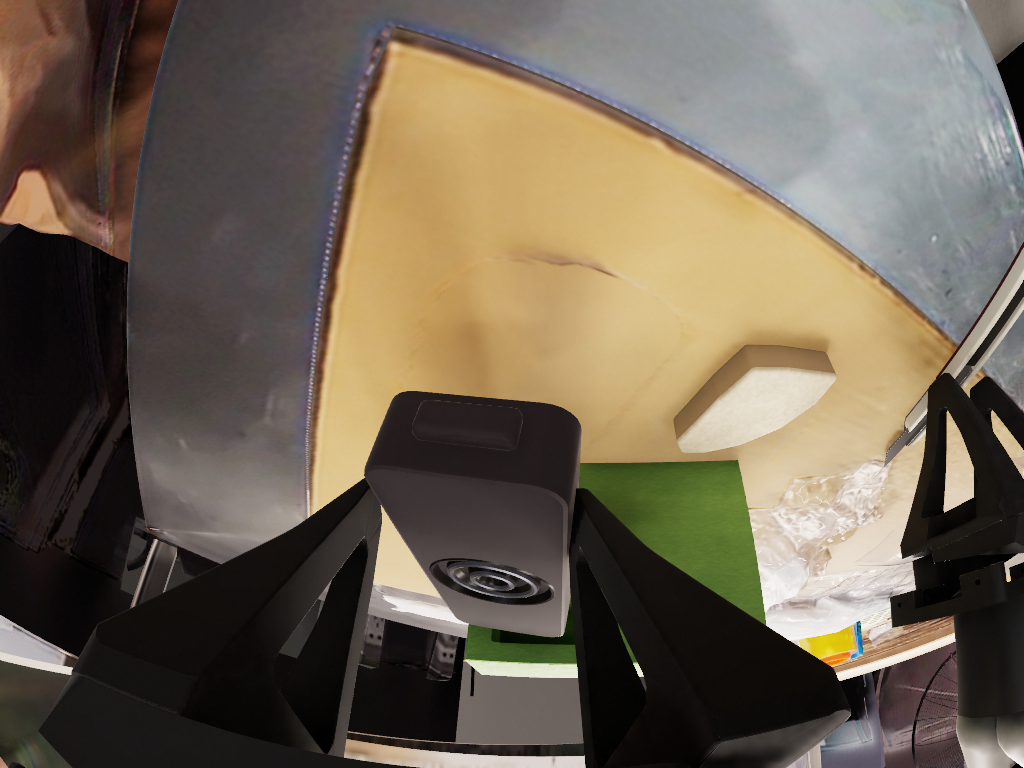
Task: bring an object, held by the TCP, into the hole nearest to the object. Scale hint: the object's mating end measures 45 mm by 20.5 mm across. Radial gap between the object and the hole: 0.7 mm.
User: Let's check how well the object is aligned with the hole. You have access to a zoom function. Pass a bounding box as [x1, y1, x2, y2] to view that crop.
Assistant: [310, 370, 610, 670]
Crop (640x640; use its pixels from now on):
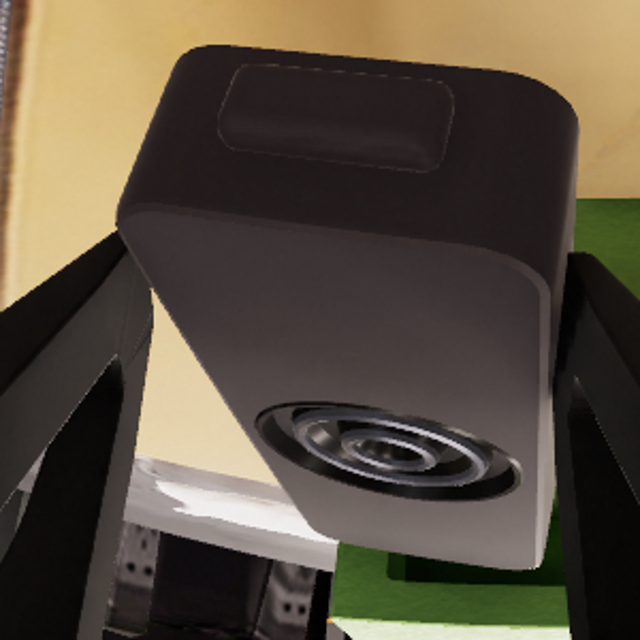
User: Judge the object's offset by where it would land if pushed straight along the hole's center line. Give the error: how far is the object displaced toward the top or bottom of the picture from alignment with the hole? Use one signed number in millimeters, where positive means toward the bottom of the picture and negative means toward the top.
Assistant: -4 mm
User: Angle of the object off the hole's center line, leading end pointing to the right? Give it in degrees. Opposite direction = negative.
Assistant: 1
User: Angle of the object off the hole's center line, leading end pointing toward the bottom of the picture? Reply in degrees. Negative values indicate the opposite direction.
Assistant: 1
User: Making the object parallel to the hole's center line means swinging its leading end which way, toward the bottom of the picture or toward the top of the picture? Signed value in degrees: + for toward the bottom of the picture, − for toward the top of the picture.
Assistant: -1
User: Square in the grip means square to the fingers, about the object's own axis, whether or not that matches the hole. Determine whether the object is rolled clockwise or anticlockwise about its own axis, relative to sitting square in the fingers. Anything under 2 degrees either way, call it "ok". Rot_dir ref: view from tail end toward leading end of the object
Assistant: clockwise
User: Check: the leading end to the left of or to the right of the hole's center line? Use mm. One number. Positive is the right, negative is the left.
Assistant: -13
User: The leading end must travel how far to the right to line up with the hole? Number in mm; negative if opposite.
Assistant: 13
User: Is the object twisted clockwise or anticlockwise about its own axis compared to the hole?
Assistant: clockwise
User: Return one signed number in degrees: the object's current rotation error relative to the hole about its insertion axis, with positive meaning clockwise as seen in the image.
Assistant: 7
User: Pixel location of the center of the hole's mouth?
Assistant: (505, 532)
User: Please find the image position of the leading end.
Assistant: (436, 511)
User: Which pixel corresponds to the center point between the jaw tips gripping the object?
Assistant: (352, 285)
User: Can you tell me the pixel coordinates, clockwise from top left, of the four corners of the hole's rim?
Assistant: (392, 477), (622, 481), (623, 585), (384, 580)
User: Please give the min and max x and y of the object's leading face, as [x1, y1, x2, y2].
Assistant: [332, 451, 538, 573]
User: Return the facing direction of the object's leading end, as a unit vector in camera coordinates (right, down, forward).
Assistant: [0.09, 0.66, 0.74]
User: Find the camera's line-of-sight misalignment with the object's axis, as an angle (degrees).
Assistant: 16 degrees
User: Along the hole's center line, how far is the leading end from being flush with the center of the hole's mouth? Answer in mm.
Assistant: Hard to tell when looking along the axis: roughly 0 to 14 mm. A side view would settle it.
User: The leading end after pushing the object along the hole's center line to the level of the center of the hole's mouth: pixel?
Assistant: (437, 516)
